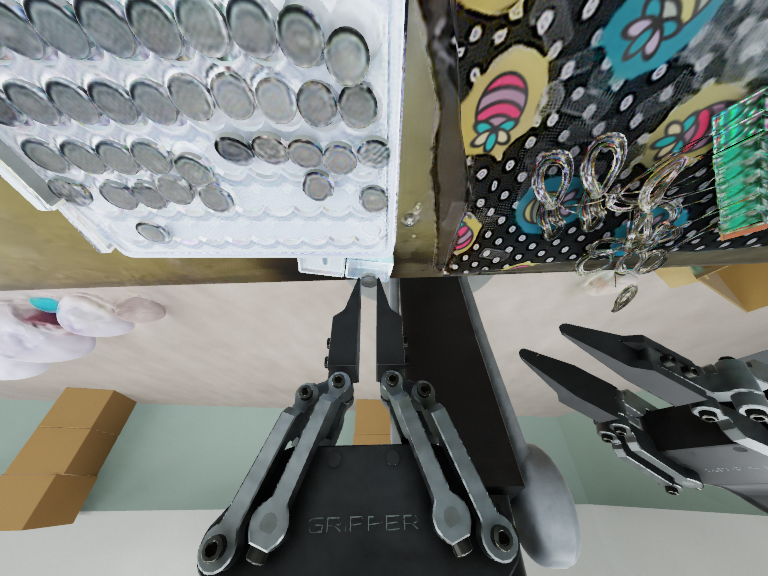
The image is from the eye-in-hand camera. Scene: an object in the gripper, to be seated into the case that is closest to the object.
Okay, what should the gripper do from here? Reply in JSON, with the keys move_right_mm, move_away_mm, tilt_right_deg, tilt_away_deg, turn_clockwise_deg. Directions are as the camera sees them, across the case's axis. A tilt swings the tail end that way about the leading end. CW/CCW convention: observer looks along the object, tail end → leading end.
{"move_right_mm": -0.3, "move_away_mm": -3.9, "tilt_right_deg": -1, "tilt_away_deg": 3, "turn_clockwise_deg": 0}
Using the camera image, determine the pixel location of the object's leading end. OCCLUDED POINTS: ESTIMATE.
[368, 278]
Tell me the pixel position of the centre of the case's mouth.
[368, 270]
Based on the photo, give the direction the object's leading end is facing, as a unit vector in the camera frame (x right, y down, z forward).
[-0.02, -0.76, 0.65]
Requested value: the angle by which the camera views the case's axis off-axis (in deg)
49
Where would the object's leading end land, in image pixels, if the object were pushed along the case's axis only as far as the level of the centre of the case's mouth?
[369, 274]
